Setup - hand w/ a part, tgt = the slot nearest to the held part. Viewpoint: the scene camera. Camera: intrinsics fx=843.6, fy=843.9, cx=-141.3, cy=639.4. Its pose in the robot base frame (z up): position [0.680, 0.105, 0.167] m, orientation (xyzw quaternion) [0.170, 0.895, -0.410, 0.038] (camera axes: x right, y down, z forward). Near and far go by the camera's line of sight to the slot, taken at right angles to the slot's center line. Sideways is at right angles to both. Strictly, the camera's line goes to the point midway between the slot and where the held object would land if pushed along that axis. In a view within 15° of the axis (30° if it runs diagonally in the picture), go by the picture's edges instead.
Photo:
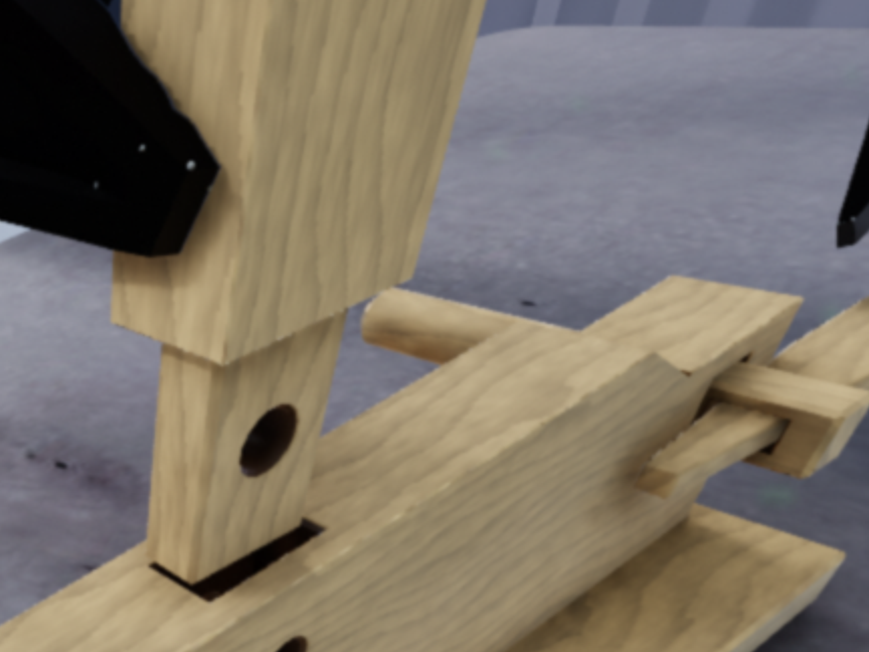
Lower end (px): [221, 543]
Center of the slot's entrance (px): [237, 547]
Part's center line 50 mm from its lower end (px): [276, 174]
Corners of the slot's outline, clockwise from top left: [151, 565], [261, 499], [324, 528], [209, 600]
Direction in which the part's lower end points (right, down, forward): [0.16, 0.73, 0.66]
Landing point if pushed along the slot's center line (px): [220, 555]
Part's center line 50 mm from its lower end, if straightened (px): [256, 179]
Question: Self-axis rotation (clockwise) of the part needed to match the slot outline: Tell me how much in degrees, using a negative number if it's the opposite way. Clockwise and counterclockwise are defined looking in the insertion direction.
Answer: -1.3
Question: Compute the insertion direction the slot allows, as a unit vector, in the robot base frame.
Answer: [0.00, 0.00, -1.00]
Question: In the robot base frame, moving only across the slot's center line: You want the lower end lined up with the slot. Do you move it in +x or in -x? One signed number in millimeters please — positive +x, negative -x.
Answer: -3.1
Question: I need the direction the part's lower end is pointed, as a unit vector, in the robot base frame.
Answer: [0.05, -0.01, -1.00]
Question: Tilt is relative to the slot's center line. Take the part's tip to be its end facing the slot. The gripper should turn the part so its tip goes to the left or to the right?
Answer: So the tip goes to the right.
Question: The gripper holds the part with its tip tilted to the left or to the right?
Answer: The tip is tilted to the left.
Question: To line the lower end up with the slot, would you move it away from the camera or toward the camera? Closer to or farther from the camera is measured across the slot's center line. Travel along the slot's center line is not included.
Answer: Away
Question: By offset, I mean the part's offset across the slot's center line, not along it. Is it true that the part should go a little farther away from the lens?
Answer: Yes
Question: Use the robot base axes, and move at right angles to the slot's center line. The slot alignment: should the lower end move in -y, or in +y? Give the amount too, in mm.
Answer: -y, 0.5 mm
